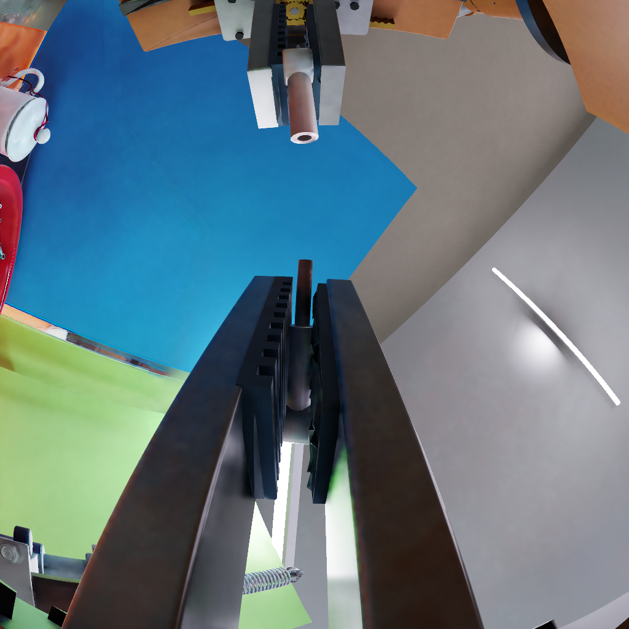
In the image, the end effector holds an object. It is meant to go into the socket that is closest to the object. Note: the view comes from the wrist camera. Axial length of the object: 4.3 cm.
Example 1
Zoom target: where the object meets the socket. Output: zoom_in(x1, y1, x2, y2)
zoom_in(180, 70, 500, 390)
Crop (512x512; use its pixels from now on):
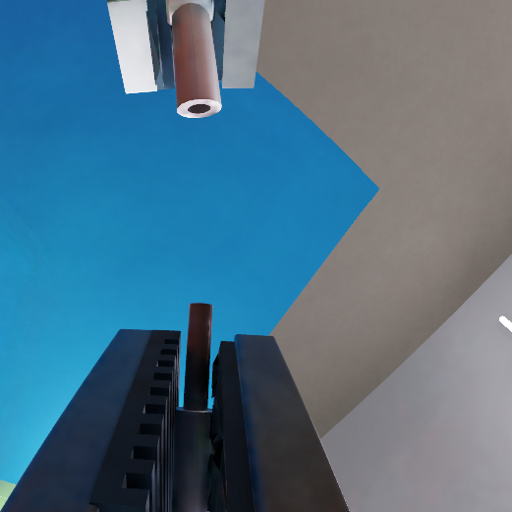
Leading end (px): (201, 302)
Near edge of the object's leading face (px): (201, 301)
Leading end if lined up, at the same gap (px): (207, 300)
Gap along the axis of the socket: 29 mm
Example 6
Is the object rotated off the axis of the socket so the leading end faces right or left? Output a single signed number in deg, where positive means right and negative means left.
5.8
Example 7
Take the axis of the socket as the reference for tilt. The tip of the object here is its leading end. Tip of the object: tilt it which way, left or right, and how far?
5.8° to the left
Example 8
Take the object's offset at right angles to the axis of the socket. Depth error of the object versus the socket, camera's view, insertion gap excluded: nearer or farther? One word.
farther
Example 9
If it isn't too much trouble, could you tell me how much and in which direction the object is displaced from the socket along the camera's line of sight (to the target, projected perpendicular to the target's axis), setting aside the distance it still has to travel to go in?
2 mm away from the camera
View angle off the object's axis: 83.7°
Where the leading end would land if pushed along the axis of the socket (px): (193, 114)
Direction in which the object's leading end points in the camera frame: [0.06, -1.00, -0.07]
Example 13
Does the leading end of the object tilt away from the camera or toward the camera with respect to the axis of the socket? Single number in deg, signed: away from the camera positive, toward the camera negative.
0.8
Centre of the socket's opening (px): (199, 108)
